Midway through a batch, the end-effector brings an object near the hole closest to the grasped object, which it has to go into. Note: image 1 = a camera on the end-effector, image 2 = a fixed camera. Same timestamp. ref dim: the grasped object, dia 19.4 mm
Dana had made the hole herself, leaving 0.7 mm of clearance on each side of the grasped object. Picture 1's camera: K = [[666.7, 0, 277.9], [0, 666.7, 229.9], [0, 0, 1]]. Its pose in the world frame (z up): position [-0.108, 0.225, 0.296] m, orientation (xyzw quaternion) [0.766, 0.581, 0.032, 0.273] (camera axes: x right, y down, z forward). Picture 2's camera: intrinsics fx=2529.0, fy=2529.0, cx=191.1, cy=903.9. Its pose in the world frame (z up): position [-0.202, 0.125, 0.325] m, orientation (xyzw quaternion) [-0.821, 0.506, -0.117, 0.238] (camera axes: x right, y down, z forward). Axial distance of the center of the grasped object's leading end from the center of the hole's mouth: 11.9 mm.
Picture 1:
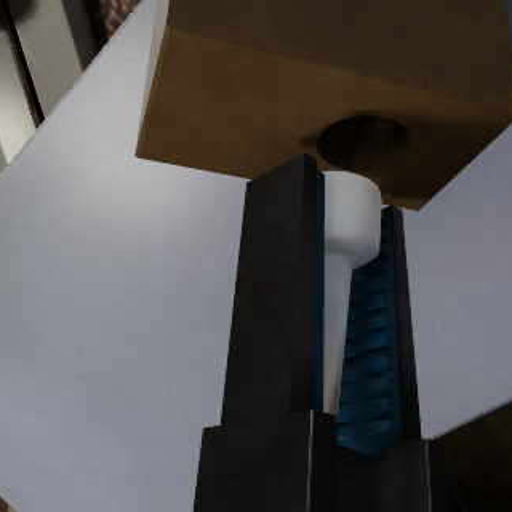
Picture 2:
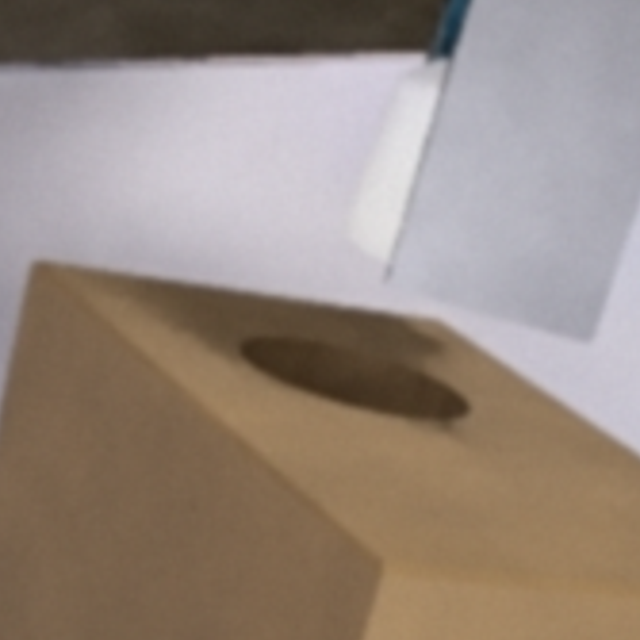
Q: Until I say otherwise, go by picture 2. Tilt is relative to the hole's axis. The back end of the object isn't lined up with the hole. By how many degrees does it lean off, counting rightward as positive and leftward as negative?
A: +4°

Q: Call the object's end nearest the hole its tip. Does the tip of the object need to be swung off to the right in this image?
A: Yes.

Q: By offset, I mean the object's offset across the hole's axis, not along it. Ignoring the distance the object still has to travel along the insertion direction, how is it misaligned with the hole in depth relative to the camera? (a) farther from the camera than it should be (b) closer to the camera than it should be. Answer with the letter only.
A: b

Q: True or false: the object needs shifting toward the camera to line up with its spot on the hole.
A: False
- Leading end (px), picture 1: (335, 193)
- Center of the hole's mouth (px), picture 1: (363, 144)
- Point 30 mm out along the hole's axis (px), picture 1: (369, 269)
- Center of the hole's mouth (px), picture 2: (354, 377)
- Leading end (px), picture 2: (451, 267)
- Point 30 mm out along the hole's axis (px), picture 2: (451, 25)
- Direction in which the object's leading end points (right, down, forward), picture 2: [-0.31, 0.85, 0.43]
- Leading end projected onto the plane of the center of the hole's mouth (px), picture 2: (412, 403)
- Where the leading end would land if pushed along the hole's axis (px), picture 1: (334, 146)

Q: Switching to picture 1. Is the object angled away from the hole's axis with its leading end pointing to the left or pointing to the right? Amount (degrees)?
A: 3 deg right

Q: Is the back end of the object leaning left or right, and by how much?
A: Left, 3°
